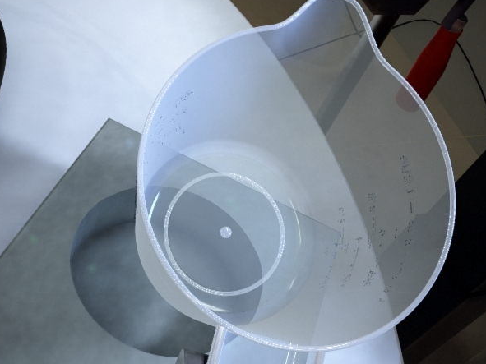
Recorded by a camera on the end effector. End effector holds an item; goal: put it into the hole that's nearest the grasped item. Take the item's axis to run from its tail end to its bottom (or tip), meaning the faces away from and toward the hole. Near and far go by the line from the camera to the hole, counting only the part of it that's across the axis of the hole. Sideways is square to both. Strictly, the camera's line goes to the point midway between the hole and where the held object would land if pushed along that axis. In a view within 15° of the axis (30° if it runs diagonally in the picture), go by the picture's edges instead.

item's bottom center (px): (225, 232)
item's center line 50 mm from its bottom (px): (264, 205)
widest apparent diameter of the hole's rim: 197 px
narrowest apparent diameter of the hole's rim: 165 px
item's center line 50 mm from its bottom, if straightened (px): (273, 144)
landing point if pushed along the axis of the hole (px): (212, 256)
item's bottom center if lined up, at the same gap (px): (181, 238)
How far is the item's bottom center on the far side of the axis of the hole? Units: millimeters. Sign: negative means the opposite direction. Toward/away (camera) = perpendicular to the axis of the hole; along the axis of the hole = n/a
12
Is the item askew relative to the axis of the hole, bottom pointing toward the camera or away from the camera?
away
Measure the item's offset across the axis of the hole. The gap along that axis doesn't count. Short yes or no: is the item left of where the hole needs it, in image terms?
No
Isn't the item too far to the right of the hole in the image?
Yes
